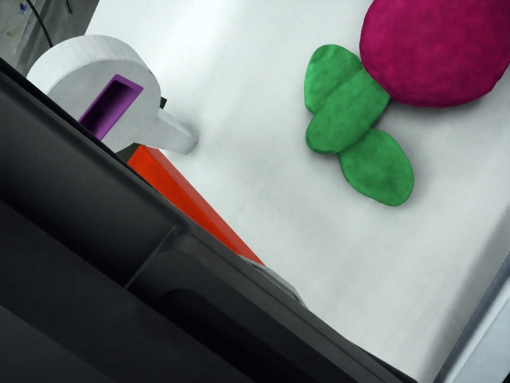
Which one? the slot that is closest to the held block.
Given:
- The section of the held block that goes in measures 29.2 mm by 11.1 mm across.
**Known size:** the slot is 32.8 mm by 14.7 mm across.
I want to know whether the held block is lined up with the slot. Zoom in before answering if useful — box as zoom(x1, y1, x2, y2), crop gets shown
zoom(20, 60, 200, 240)
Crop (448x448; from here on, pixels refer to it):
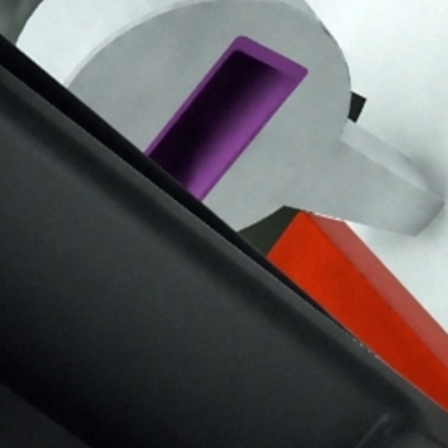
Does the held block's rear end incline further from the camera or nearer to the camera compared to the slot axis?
Further
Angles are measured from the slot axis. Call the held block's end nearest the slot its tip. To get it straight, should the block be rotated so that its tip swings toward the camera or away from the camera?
Away from the camera
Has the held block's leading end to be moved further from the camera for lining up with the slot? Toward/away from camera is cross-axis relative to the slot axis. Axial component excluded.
Yes
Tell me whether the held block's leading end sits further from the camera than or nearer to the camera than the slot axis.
Nearer
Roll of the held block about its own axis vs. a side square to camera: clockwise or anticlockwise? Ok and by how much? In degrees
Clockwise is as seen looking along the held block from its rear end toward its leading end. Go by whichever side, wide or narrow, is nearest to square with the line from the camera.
27 deg anticlockwise
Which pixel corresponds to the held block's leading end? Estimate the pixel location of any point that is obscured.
(270, 285)
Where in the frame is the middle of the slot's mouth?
(210, 133)
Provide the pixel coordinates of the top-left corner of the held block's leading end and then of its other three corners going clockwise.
(298, 207), (345, 219), (244, 355), (193, 352)
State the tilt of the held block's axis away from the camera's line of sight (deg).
56
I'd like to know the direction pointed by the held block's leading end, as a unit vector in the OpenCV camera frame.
[-0.66, -0.66, 0.36]
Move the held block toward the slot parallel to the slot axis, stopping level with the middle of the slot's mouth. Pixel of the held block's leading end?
(175, 134)
